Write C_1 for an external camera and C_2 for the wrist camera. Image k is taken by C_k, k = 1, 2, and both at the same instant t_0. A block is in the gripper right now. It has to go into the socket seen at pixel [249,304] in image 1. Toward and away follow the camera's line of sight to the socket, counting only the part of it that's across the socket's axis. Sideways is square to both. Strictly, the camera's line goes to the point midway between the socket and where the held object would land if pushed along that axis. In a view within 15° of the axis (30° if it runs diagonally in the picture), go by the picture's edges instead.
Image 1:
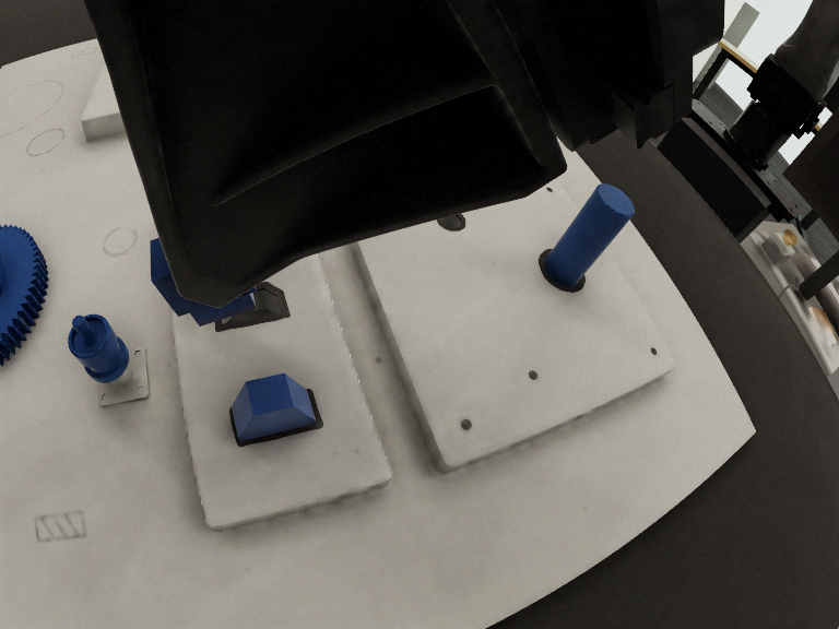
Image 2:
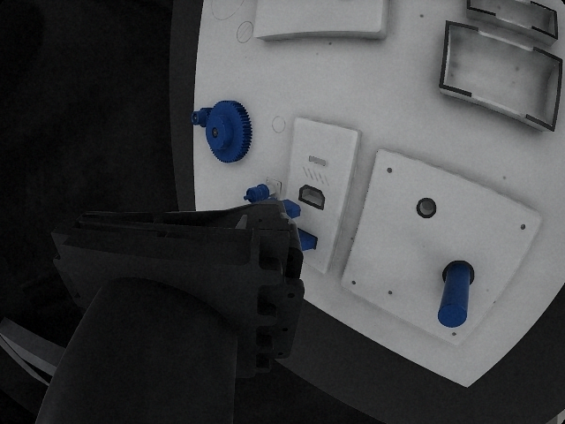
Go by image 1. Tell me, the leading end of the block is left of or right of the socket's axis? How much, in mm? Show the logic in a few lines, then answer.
Leading end at (225, 305), socket at (249, 304)
Gap along the axis ≈ 12.9 mm
Pushed straight in, it lands at (231, 329)
Its miss has a component of 22.4 px left
Scale that way ≈ 3.25 px/mm
Offset = 22.4 / 3.25 = 6.9 mm
Answer: left, 6.9 mm
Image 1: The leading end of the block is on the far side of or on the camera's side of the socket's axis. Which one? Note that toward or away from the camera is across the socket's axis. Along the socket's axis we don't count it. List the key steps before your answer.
Image 1: leading end at (225, 305), socket at (249, 304)
Image 2: leading end at (292, 206), socket at (311, 196)
Let g be the gap along the axis, d the offset away from image 1's camera, and s the offset to the right in image 1
s ≈ -6.9 mm
In image 1 it looks 0.8 mm out along the axis: 0.55 g + 0.83 d + 0.04 s = 0.8
In image 2 it looks 15.7 mm out along the axis: 0.6 g - 0.5 d - 0.62 s = 15.7
Solving: g = 13.0 mm, d = -7.3 mm
Answer: camera's side
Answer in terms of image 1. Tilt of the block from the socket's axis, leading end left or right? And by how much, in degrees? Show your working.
Leading end at (225, 305)
10 mm back along its center line: (214, 285)
If it were straight, that would be at (220, 283)
The difference has a component of 6.6 px left
At about 3.87 px/mm, that's 6.6 / 3.87 = 1.7 mm
Its rear end leans asin(1.7 / 10) = 10° that way, so its leading end points right
Answer: right, 10°
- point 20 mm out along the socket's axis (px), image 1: (243, 263)
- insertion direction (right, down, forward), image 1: [-0.24, 0.53, 0.82]
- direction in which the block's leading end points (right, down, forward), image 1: [-0.09, 0.48, 0.87]
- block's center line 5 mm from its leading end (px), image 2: (287, 208)
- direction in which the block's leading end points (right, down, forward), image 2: [0.76, -0.24, 0.60]
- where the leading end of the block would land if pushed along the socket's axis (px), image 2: (303, 202)
